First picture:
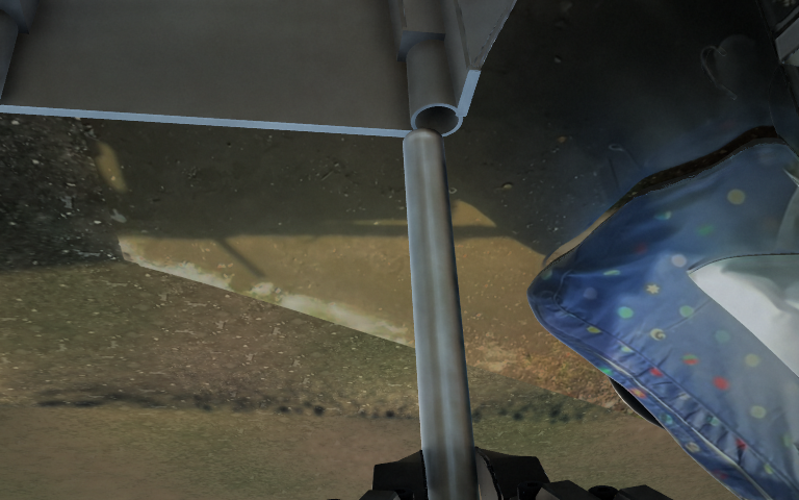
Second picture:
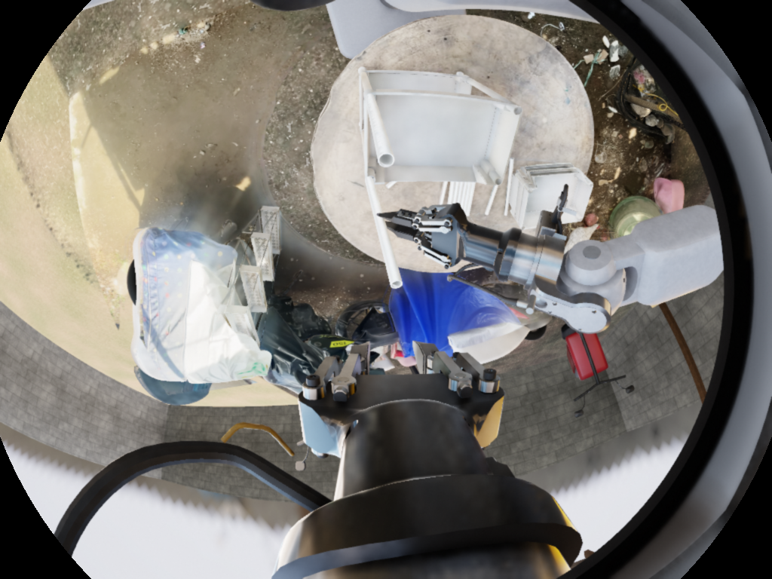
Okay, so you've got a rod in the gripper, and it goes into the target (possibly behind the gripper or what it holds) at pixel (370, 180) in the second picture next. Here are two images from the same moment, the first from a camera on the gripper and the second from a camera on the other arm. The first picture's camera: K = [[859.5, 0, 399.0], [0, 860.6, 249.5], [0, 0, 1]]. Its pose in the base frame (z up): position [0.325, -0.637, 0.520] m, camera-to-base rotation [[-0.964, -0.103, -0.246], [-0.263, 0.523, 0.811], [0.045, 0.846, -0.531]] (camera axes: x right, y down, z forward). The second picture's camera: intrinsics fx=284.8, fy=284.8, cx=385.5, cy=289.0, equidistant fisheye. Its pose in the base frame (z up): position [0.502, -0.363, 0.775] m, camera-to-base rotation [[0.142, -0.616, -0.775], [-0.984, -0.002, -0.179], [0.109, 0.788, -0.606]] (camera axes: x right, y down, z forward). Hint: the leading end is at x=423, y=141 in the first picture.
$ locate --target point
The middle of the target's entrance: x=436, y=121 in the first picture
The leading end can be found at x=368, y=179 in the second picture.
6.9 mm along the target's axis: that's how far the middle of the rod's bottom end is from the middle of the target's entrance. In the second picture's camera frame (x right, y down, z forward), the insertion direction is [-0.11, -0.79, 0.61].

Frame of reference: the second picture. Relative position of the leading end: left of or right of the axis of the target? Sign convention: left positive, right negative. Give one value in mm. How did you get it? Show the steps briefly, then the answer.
Leading end at x=368, y=179, target at x=370, y=180
Gap along the axis ≈ 6.9 mm
Pushed straight in, it lands at x=368, y=178
Its miss has a component of 1.6 px left
Scale that way ≈ 0.56 px/mm
Offset = 1.6 / 0.56 = 2.9 mm
Final answer: 2.9
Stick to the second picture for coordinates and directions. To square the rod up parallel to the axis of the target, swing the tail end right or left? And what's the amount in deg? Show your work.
Leading end at x=368, y=179
50 mm back along its center line: x=372, y=194
If it were straight, that would be at x=370, y=195
The difference has a component of 2.1 px right
At about 0.61 px/mm, that's 2.1 / 0.61 = 3.4 mm
Its tail end leans asin(3.4 / 50) = 4° that way, so its leading end points left
Final answer: Left, 4 degrees
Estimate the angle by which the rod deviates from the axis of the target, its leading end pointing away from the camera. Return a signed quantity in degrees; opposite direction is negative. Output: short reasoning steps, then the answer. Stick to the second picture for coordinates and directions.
If it were straight, the rod would be seen about 30° from end-on
It's seen about 30° from end-on
Its tail end leans 30 - 30 = 0°
Final answer: 0
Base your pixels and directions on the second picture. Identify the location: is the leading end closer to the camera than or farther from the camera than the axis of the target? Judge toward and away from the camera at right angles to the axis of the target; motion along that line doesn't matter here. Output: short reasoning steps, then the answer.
The second picture: leading end at x=368, y=179, target at x=370, y=180
The first picture: leading end at x=423, y=141, target at x=436, y=121
Let g be the gap along the axis, d the offset away from the second picture's camera, and s the offset to the right in the second picture
s ≈ -2.9 mm
In the second picture it looks -0.8 mm out along the axis: 0.51 g + 0.86 d = -0.8
In the first picture it looks 6.6 mm out along the axis: 0.76 g + 0.09 d - 0.64 s = 6.6
Solving: g = 6.8 mm, d = -5.0 mm
Final answer: Closer
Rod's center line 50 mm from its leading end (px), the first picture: x=432, y=259
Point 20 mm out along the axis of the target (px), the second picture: x=371, y=185
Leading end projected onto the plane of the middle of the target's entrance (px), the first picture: x=422, y=126
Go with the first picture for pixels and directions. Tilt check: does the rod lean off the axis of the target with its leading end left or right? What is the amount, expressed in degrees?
0 degrees
